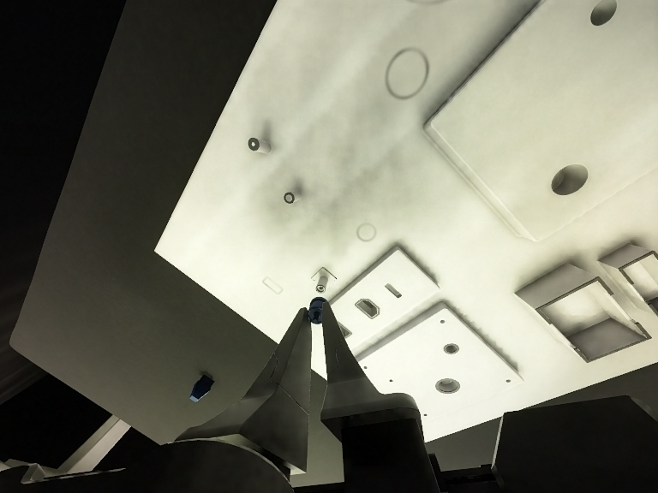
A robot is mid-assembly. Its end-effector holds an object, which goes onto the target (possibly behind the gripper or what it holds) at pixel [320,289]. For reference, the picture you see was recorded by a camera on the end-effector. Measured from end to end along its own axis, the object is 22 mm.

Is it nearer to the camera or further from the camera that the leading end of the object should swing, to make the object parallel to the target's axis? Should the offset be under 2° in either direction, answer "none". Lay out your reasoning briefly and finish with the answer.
If it were straight, the object would be seen about 40° from end-on
It's seen about 28° from end-on
Its rear end leans 40 - 28 = 12° nearer to the camera, so its leading end points further from the camera
Answer: nearer
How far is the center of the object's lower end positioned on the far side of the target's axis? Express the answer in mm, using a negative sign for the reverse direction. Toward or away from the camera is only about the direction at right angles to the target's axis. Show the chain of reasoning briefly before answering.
Leading end at (319, 305), target at (320, 289)
Gap along the axis ≈ 17.1 mm
Pushed straight on, it lands at (323, 292)
Its miss has a component of 1.6 px further from the camera
Scale that way ≈ 1.0 px/mm
Offset = 1.6 / 1.0 = 1.6 mm
Answer: 1.6
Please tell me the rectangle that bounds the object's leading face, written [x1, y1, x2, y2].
[310, 296, 329, 314]
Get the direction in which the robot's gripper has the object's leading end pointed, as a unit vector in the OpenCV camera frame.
[0.09, -0.17, 0.98]
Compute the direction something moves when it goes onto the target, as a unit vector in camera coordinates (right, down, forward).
[0.15, -0.36, 0.92]
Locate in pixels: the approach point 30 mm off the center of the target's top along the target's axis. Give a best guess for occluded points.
(312, 314)
